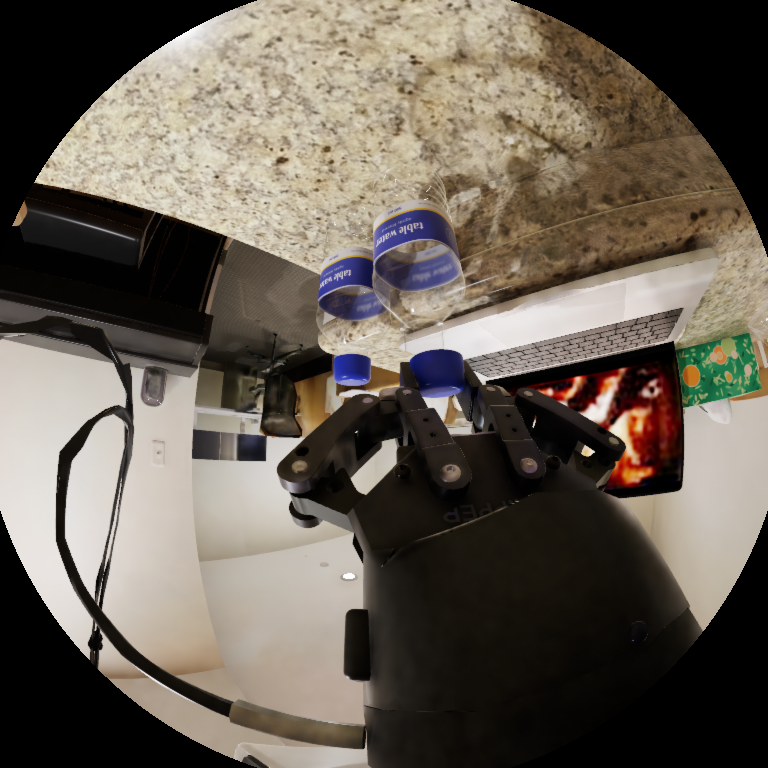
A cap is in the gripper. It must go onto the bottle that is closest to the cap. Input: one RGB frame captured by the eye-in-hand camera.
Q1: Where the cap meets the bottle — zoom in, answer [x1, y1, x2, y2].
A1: [370, 290, 500, 420]
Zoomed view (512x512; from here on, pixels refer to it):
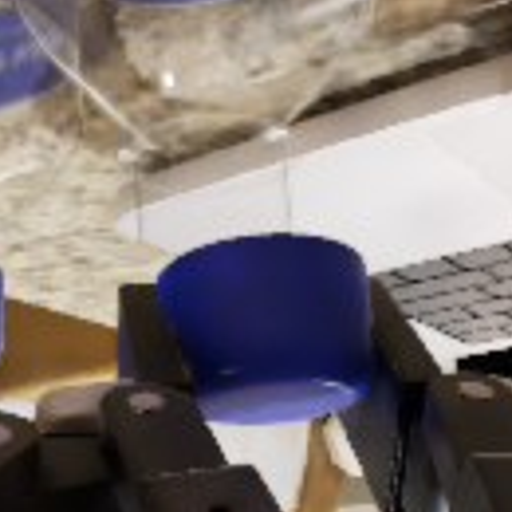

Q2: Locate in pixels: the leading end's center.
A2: (261, 274)

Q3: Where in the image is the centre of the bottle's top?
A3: (215, 237)

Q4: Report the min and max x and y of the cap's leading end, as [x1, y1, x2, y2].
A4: [157, 231, 365, 311]

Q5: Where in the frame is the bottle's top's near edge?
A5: (212, 209)

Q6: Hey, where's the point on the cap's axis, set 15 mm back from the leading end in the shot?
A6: (269, 371)

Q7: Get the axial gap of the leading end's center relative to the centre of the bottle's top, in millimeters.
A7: 11.2 mm

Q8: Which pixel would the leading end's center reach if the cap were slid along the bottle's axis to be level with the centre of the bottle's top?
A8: (255, 204)

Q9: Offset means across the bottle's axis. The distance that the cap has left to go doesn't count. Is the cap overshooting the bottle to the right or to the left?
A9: right

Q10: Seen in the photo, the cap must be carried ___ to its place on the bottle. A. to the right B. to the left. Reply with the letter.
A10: B

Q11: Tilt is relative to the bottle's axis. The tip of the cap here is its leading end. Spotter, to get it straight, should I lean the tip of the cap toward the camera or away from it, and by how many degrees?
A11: Toward the camera, 4°

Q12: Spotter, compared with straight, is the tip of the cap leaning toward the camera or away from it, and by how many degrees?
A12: Away from the camera, 4°

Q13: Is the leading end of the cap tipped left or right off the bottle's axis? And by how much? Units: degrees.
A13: left, 1°

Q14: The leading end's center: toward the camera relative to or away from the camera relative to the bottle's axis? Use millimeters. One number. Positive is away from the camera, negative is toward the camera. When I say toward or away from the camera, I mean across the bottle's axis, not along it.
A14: -13.9

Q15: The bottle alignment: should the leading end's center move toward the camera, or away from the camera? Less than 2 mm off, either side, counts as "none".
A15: away
